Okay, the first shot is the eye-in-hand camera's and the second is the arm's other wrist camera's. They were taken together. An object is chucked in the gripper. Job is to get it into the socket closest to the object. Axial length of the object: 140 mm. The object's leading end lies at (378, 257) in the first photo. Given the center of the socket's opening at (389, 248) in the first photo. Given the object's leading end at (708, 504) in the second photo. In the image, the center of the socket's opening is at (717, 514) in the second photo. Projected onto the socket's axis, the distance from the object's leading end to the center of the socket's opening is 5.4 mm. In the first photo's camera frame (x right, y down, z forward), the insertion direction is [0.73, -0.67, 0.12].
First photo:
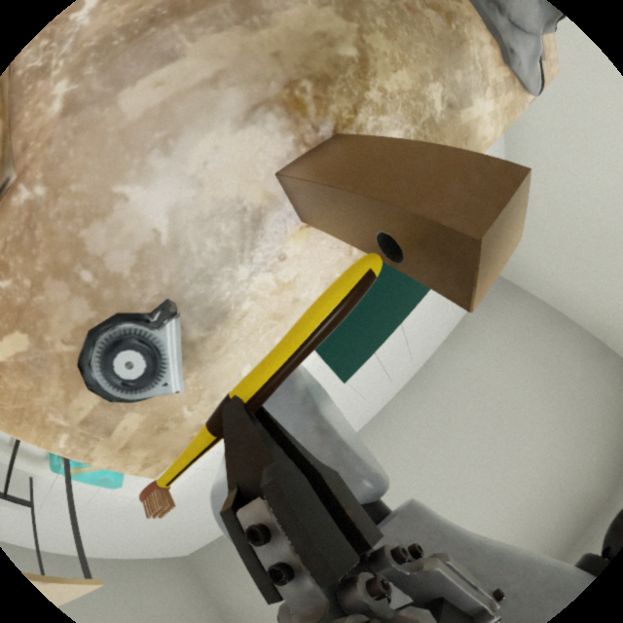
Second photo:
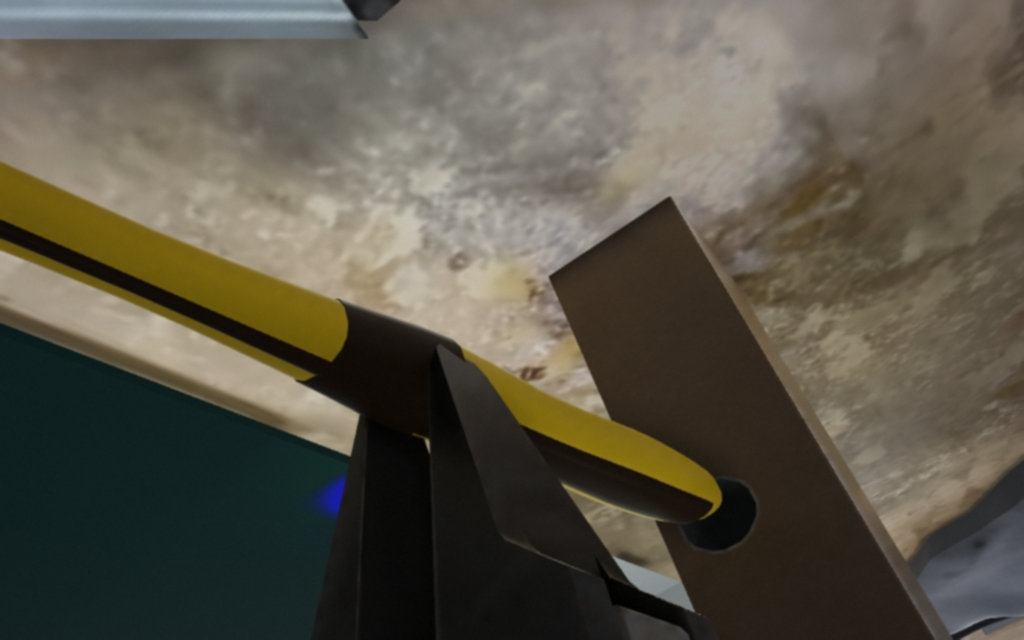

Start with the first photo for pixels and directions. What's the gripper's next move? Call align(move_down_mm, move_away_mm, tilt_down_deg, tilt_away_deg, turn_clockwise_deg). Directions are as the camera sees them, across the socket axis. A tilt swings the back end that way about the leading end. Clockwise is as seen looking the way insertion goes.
align(0.3, 0.2, -4, -6, 0)
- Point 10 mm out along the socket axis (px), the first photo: (369, 267)
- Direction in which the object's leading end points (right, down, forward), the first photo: [0.68, -0.73, 0.01]
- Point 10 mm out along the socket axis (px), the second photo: (695, 499)
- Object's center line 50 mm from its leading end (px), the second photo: (512, 422)
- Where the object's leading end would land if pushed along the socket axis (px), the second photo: (719, 512)
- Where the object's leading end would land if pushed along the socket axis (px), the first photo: (389, 247)
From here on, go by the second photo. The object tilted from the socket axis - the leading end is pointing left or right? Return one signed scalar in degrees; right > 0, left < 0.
7
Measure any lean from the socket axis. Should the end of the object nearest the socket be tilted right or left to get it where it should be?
left
